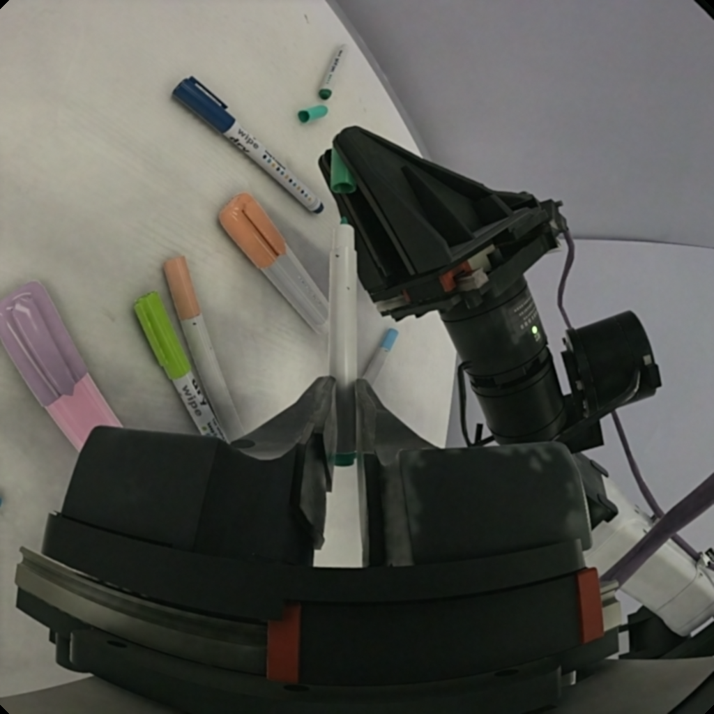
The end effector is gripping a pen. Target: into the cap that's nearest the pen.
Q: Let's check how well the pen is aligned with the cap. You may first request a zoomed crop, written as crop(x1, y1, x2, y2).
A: crop(300, 150, 440, 290)
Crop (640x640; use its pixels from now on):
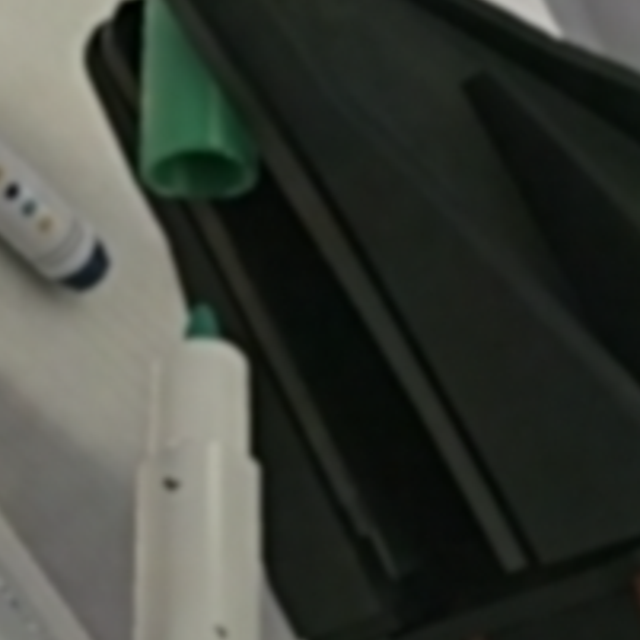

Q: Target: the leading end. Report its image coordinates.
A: (201, 306)

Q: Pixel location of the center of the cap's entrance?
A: (199, 173)

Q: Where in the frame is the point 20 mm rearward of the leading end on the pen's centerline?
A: (198, 480)

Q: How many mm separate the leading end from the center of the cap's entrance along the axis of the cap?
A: 14 mm

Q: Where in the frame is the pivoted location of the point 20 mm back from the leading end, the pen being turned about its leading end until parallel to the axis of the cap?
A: (199, 486)

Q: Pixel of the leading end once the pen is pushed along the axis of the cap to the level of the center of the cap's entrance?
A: (202, 188)

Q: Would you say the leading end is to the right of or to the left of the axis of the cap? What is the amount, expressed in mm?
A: 0 mm

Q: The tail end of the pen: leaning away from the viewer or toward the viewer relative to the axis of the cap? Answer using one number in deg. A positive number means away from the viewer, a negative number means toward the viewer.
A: -5

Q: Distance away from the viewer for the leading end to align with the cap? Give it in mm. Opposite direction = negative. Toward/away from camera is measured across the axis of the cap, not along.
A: -3

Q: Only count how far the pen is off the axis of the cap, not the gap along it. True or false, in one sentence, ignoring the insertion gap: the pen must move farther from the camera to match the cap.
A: False, it must not move farther from the camera.

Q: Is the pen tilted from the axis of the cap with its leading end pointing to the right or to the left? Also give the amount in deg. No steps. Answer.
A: 0°
